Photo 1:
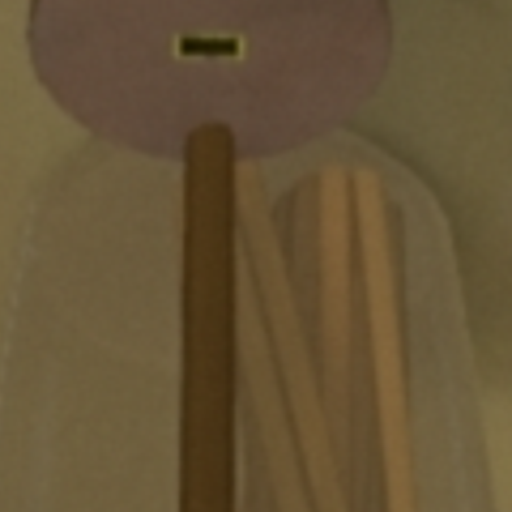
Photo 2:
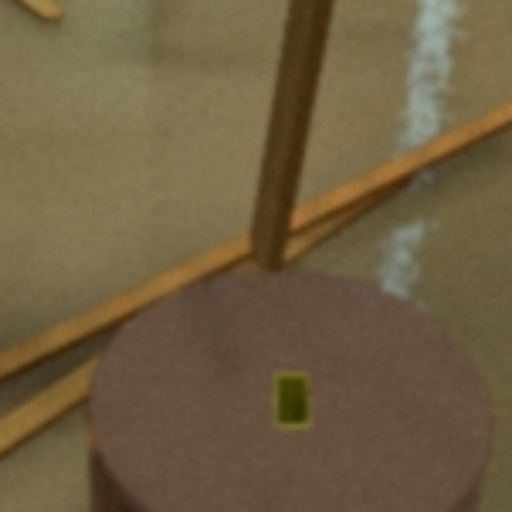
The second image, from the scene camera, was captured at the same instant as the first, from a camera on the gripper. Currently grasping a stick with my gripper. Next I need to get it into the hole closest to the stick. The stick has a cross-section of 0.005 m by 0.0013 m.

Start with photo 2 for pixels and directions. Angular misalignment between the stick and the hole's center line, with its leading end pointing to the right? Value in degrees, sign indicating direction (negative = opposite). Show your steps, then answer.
Leading end at (263, 265)
20 mm back along its center line: (296, 84)
If it were straight, that would be at (274, 83)
The difference has a component of 21.6 px to the right
At about 11.99 px/mm, that's 21.6 / 11.99 = 1.8 mm
Its tail end leans asin(1.8 / 20) = 5° that way, so its leading end points to the left
=> -5
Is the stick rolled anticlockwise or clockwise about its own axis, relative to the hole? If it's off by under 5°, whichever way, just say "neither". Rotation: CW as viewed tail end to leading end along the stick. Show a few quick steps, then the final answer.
Across its leading end, its midline runs from (256, 266) to (269, 264)
Matched to the hole, that would run from (256, 265) to (270, 266)
So it's rolled about 21° anticlockwise
=> Anticlockwise
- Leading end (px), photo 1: (210, 125)
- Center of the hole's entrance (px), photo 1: (209, 46)
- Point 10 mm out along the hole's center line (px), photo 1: (208, 104)
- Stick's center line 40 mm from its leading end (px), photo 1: (208, 455)
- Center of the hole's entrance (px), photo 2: (292, 399)
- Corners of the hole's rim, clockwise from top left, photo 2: (276, 374), (306, 375), (309, 424), (277, 423)
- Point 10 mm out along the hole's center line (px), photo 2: (298, 326)
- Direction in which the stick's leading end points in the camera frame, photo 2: [-0.17, 0.75, 0.64]
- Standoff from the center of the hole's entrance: 17.3 mm
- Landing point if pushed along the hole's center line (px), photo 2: (255, 397)
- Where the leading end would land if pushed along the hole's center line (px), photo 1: (212, 22)
